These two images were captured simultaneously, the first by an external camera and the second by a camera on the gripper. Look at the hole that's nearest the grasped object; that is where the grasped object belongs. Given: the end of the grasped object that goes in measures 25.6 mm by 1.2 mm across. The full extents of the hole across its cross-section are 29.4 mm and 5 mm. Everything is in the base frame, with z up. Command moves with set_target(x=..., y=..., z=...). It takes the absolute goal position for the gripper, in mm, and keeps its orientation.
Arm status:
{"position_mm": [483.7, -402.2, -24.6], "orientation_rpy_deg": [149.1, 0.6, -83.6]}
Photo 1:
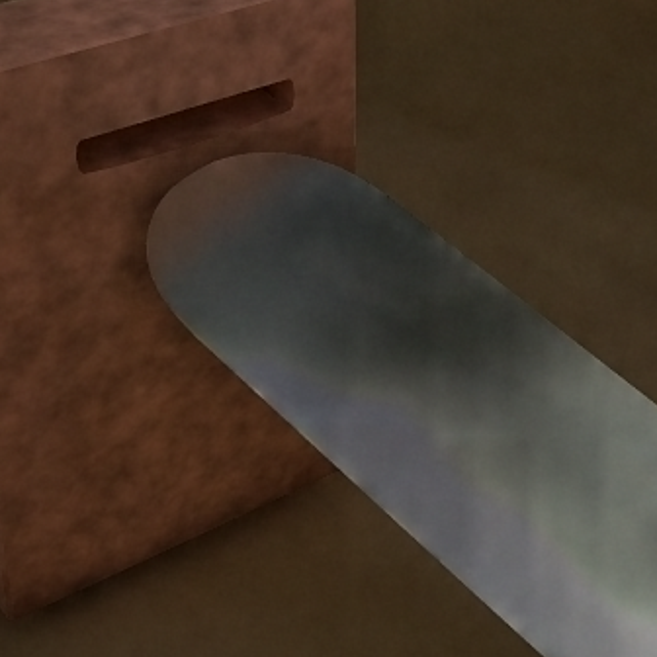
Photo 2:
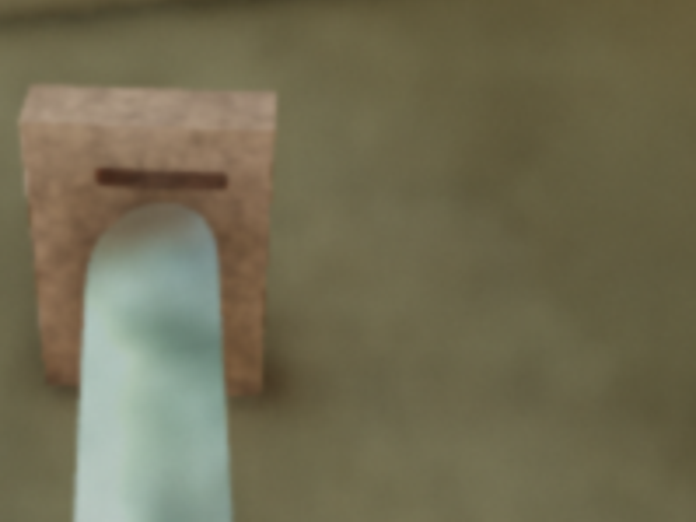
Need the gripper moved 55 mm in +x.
set_target(x=538.7, y=-402.2, z=-24.6)
